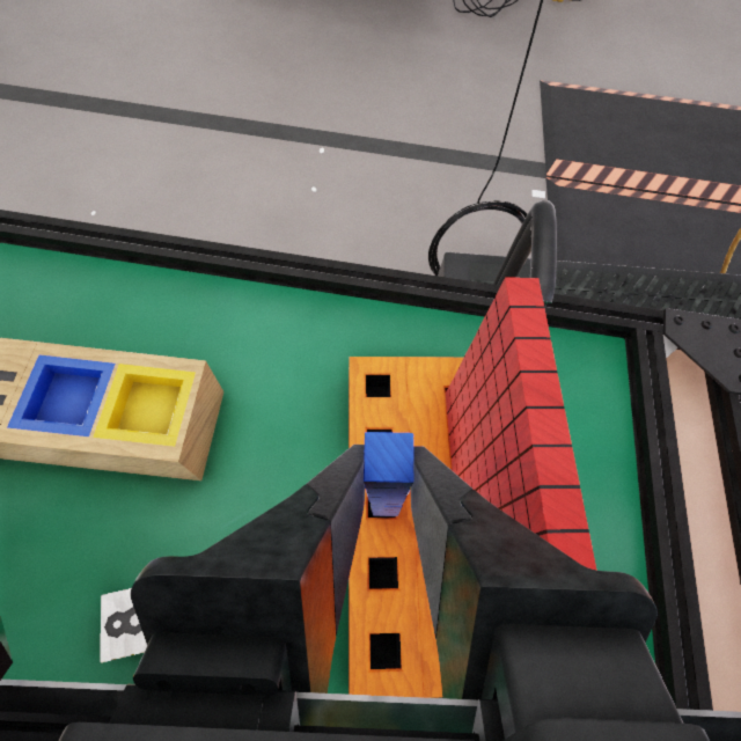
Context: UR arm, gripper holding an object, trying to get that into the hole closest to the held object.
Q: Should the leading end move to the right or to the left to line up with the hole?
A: left
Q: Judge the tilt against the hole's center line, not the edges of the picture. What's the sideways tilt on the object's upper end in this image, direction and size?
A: Left, 4°
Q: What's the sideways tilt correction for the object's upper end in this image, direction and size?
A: Right, 4°
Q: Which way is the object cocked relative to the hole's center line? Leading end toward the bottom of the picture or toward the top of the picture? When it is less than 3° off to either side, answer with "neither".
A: up
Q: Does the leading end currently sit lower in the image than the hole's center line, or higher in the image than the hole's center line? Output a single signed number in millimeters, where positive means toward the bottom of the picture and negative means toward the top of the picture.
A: 0.3
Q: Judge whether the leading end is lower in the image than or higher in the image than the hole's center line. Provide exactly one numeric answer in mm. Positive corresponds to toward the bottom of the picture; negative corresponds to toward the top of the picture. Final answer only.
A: 0.3
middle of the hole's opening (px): (381, 503)
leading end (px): (385, 502)
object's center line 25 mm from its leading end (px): (386, 498)
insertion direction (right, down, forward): [-0.05, 0.42, 0.91]
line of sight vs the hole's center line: 10°
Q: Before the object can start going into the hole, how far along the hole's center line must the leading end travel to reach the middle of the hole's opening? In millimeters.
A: Can't tell exactly from nearly end-on: roughly 0 to 22 mm. A look from the side would settle it.
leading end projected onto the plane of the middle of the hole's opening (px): (385, 503)
